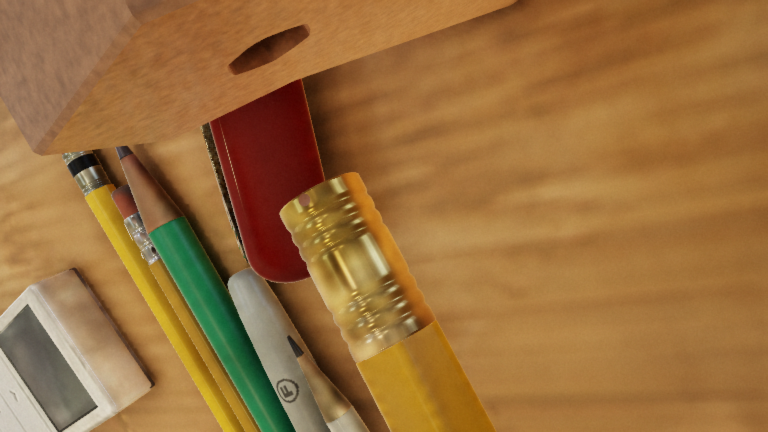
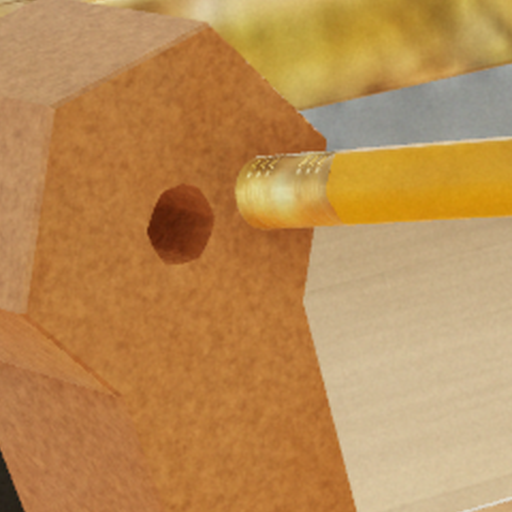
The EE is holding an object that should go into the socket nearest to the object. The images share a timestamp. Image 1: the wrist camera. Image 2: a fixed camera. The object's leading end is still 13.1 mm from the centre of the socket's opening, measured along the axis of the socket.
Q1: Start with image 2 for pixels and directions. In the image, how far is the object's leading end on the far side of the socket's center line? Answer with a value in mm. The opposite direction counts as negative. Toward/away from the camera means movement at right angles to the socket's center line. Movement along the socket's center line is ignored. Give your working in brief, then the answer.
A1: Image 2: leading end at (262, 191), socket at (181, 224)
Image 1: leading end at (318, 193), socket at (269, 50)
Let g be the gap along the axis, d the offset away from image 2's camera, and s the offset downward in image 2
s ≈ -5.1 mm
In image 2 it looks 7.1 mm out along the axis: 0.62 g + 0.79 d + 0.01 s = 7.1
In image 1 it looks 11.7 mm out along the axis: 0.97 g - 0.04 d + 0.23 s = 11.7
Solving: g = 13.2 mm, d = -1.3 mm
Answer: -1.3

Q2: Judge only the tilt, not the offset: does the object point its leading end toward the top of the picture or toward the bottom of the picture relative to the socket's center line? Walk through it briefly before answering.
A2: Leading end at (262, 191)
30 mm back along its center line: (476, 177)
If it were straight, that would be at (462, 235)
The difference has a component of 60.1 px toward the top of the picture
At about 10.75 px/mm, that's 60.1 / 10.75 = 5.6 mm
Its back end leans asin(5.6 / 30) = 11° that way, so its leading end points toward the bottom of the picture
Answer: Down

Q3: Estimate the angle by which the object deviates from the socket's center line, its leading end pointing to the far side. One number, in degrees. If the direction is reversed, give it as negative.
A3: -1

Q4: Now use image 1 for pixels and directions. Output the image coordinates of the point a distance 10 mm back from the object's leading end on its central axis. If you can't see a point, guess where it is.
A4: (375, 302)

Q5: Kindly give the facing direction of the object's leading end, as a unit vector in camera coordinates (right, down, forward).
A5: [-0.47, -0.87, 0.12]

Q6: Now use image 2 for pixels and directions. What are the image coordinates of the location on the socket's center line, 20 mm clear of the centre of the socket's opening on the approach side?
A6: (303, 254)

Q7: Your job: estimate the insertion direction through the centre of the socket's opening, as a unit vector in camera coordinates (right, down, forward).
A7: [-0.64, -0.18, 0.75]

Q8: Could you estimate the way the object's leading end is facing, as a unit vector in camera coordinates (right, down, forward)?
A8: [-0.69, 0.00, 0.73]

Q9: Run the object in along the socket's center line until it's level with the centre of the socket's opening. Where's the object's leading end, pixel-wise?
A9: (183, 173)

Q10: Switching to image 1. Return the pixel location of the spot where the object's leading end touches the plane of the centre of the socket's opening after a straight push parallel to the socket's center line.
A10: (239, 50)
